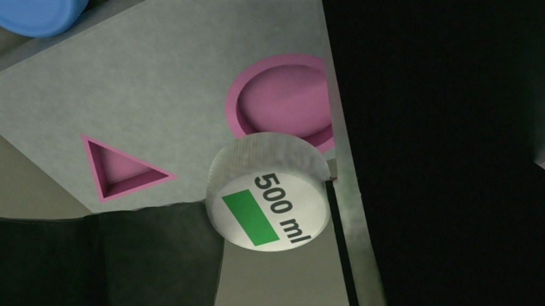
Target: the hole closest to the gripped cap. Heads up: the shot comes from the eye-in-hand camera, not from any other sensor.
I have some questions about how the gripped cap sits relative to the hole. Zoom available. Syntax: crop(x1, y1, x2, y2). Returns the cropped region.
crop(150, 0, 410, 260)
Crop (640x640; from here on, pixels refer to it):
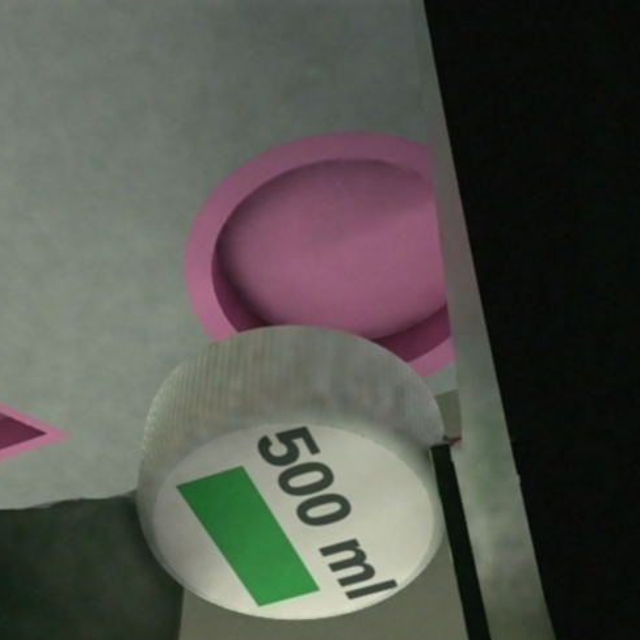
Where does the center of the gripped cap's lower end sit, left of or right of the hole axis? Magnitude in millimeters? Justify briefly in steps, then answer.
Leading end at (294, 445), hole at (347, 275)
Gap along the axis ≈ 35.9 mm
Pushed straight in, it lands at (297, 248)
Its miss has a component of 50.0 px left
Scale that way ≈ 7.38 px/mm
Offset = 50.0 / 7.38 = 6.8 mm
Answer: left, 6.8 mm
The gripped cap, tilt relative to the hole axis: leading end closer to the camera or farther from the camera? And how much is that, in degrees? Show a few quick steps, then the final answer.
Leading end at (294, 445)
10 mm back along its center line: (293, 511)
If it were straight, that would be at (293, 516)
The difference has a component of 5.2 px closer to the camera
At about 6.19 px/mm, that's 5.2 / 6.19 = 0.8 mm
Its rear end leans asin(0.8 / 10) = 5° that way, so its leading end points farther from the camera
Answer: farther, 5°
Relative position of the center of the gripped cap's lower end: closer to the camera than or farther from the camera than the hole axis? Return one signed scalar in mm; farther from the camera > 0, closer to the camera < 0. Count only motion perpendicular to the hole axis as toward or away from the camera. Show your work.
Leading end at (294, 445), hole at (347, 275)
Gap along the axis ≈ 35.9 mm
Pushed straight in, it lands at (297, 248)
Its miss has a component of 27.8 px closer to the camera
Scale that way ≈ 5.88 px/mm
Offset = 27.8 / 5.88 = 4.7 mm
Answer: -4.7
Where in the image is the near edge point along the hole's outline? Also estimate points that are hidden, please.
(348, 157)
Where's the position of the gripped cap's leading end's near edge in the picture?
(289, 324)
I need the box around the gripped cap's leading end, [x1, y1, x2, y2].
[145, 325, 444, 545]
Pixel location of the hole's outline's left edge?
(211, 278)
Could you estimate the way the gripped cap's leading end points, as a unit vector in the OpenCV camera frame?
[0.01, -0.63, 0.78]
